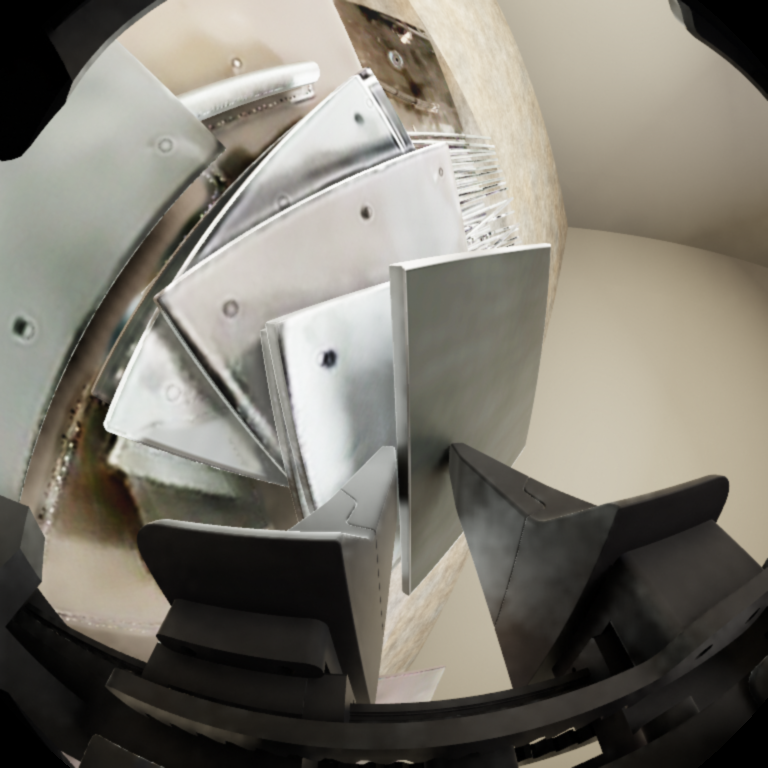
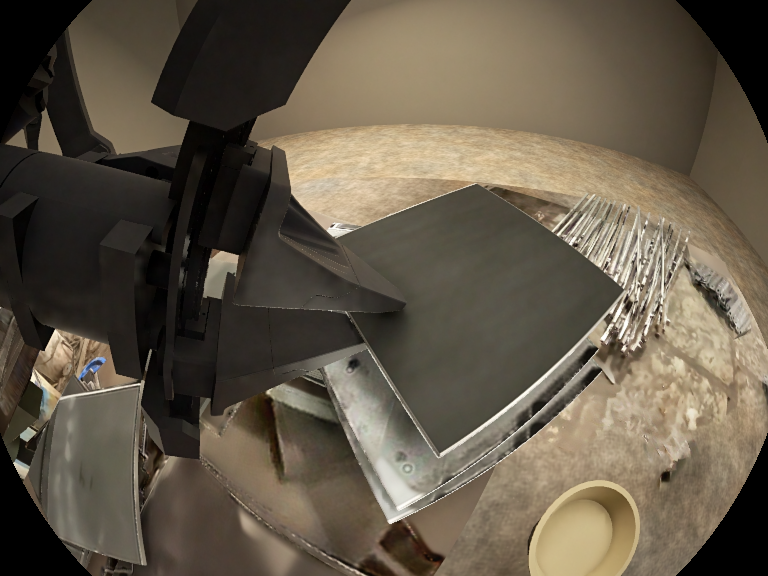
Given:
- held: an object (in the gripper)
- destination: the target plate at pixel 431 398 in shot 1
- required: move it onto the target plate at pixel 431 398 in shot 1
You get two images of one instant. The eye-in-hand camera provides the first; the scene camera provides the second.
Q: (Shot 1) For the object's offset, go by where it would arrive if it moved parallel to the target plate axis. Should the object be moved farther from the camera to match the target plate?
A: No
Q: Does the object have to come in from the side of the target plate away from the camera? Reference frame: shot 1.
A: Yes
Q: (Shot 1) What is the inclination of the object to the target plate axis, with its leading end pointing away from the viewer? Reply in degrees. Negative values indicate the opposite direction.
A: 3
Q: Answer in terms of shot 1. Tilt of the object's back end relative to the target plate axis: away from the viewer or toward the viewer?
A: toward
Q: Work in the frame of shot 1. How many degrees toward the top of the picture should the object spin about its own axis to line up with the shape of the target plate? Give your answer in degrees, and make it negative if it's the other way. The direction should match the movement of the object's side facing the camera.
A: 0
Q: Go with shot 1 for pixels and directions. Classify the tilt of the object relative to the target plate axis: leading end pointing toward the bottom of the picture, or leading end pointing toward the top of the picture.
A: up
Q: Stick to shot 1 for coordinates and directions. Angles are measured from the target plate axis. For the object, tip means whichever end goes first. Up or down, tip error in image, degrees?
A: Up 3°
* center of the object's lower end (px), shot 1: (490, 401)
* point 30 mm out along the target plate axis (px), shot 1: (506, 418)
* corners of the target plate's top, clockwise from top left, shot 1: (271, 323), (490, 256), (483, 423), (340, 588)
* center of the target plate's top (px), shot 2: (426, 302)
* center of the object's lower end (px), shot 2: (469, 272)
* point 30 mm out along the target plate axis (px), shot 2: (429, 257)
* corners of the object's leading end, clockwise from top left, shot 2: (312, 253), (476, 187), (623, 295), (438, 459)
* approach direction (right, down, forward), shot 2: [0.06, 0.70, 0.71]
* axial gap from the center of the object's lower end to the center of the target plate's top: 16.8 mm
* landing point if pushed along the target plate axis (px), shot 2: (465, 295)
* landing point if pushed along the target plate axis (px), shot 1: (454, 392)
